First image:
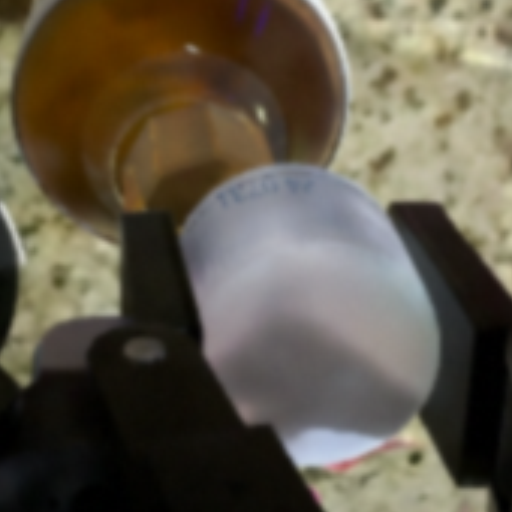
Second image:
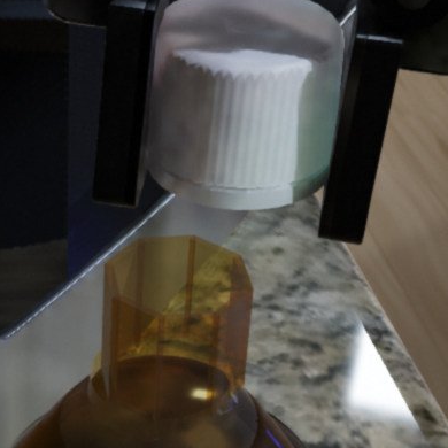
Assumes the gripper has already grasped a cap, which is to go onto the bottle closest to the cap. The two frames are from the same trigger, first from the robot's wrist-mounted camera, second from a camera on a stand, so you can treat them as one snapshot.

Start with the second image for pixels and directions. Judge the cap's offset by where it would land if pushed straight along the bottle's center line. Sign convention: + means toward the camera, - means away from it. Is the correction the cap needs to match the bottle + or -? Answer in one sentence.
The correction is +.

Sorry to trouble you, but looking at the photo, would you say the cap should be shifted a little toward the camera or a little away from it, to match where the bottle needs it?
toward

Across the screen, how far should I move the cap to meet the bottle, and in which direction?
8.7 mm to the left
